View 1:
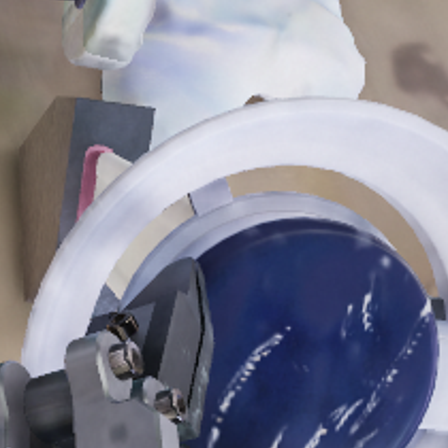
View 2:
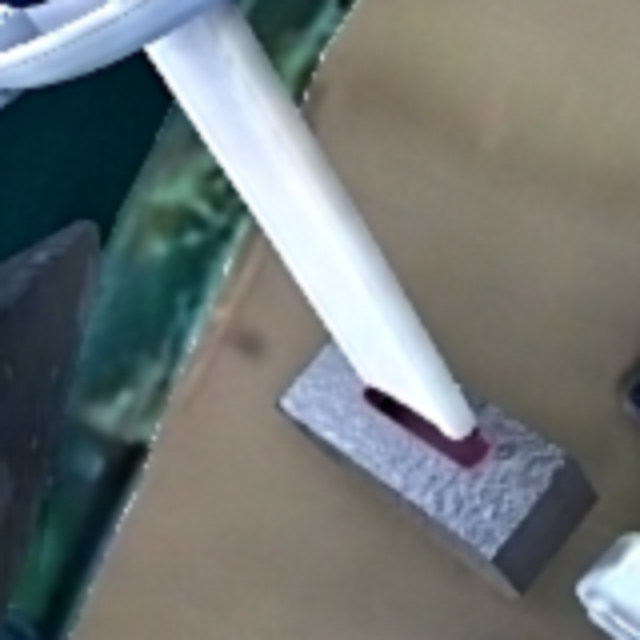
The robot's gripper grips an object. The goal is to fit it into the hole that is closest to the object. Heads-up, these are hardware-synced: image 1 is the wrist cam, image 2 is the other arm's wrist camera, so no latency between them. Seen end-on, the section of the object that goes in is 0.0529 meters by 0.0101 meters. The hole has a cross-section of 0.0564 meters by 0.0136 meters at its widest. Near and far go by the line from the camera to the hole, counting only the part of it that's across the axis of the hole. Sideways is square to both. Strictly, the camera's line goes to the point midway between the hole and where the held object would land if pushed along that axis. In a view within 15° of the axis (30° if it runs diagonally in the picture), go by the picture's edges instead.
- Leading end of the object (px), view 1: (100, 206)
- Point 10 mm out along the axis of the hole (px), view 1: (99, 209)
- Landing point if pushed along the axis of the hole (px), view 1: (90, 202)
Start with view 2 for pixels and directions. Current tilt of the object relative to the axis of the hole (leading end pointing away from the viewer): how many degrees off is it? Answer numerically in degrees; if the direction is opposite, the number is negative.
-6
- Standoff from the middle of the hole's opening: 13.8 mm
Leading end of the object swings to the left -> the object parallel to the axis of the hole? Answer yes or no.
No
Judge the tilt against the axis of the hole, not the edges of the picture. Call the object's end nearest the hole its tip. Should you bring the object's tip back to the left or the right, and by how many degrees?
The right, 5°
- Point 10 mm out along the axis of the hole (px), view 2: (414, 403)
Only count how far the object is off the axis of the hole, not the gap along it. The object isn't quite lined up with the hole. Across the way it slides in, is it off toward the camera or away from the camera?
toward
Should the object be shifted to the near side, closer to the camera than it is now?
No
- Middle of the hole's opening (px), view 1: (92, 206)
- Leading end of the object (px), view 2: (417, 398)
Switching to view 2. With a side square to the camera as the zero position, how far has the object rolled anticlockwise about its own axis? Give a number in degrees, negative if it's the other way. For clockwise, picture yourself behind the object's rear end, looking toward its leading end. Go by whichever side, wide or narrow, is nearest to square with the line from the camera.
20
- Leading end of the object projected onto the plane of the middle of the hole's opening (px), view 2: (432, 418)
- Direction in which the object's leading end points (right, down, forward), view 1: [-0.14, -0.18, 0.97]
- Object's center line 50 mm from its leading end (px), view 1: (128, 230)
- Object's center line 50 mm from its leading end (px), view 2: (356, 300)
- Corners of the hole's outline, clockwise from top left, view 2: (383, 367), (497, 440), (471, 472), (358, 396)
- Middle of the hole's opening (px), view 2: (425, 417)
